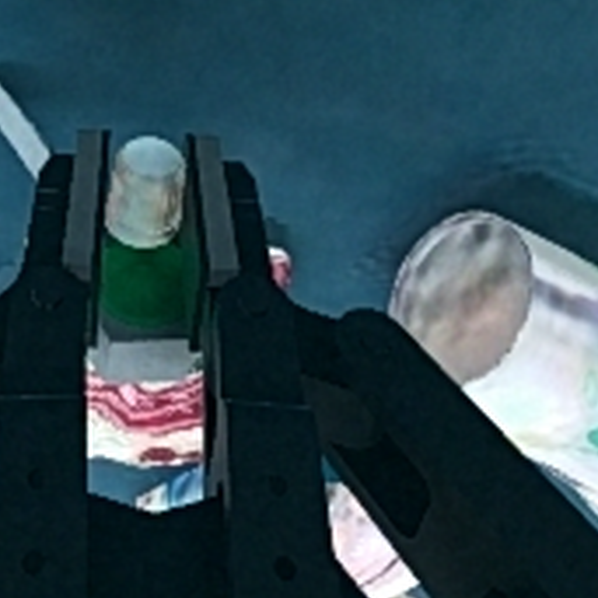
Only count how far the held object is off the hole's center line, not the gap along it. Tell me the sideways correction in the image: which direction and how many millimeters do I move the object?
Right, 3.0 mm
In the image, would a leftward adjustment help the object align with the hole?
No
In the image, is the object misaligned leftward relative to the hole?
Yes
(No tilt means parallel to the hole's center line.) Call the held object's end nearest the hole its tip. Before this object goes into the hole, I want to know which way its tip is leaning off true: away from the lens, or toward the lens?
Toward the lens
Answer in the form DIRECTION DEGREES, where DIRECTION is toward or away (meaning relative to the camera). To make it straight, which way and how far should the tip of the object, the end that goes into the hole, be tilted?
away 5.4
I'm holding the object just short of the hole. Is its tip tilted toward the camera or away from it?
Toward the camera.
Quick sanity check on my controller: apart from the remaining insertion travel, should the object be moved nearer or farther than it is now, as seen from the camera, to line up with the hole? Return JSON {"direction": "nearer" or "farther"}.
{"direction": "nearer"}
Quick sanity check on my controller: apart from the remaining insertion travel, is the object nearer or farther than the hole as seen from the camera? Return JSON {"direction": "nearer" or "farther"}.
{"direction": "farther"}
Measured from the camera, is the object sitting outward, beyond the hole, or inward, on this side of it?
Outward
